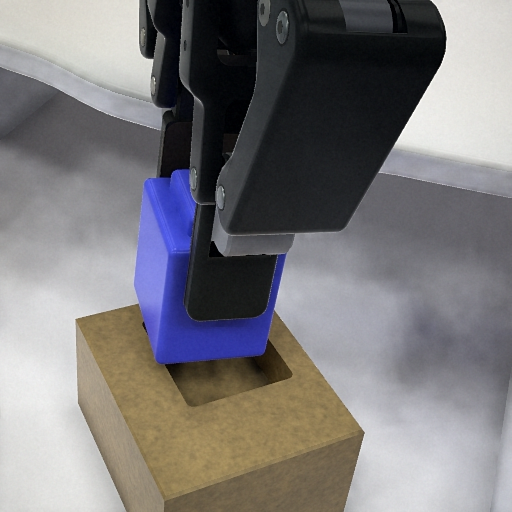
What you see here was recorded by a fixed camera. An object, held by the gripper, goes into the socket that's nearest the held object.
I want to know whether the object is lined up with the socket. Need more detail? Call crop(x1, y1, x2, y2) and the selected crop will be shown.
crop(60, 202, 370, 512)
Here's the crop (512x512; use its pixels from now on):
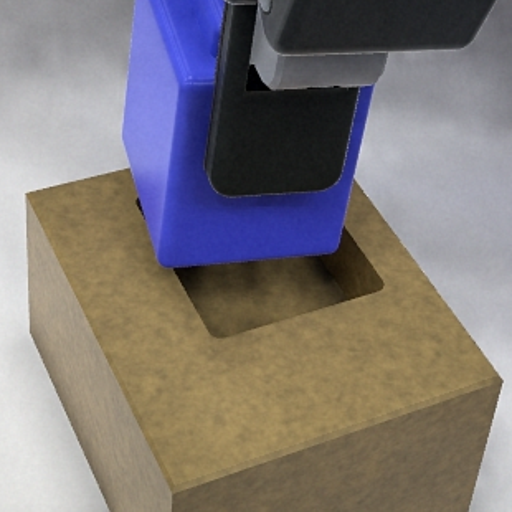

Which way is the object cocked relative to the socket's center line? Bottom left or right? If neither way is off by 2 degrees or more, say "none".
Left

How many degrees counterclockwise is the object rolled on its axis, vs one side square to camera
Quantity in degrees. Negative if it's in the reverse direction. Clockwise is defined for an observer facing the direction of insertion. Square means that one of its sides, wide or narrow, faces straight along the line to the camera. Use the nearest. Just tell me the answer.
20

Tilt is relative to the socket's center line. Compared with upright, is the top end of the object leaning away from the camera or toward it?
away

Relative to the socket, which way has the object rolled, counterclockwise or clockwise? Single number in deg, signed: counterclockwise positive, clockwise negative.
-10

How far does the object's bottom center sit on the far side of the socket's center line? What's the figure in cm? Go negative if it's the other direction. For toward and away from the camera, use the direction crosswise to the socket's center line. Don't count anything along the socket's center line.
0.77

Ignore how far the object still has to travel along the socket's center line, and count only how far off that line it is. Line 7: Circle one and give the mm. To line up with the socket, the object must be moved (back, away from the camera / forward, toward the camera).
Forward, toward the camera, 7.7 mm

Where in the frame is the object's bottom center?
(225, 196)

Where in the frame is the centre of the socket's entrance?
(257, 242)

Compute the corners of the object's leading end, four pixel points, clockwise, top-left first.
(119, 138), (284, 128), (339, 257), (158, 273)

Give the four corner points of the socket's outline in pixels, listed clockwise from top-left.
(132, 197), (295, 156), (388, 288), (213, 341)

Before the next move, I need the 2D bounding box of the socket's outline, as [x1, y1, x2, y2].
[132, 156, 388, 341]

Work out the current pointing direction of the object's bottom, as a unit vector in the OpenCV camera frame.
[-0.16, 0.80, 0.58]

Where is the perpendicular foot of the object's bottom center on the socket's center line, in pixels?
(258, 229)

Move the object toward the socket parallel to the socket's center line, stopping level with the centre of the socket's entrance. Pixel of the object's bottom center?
(224, 209)
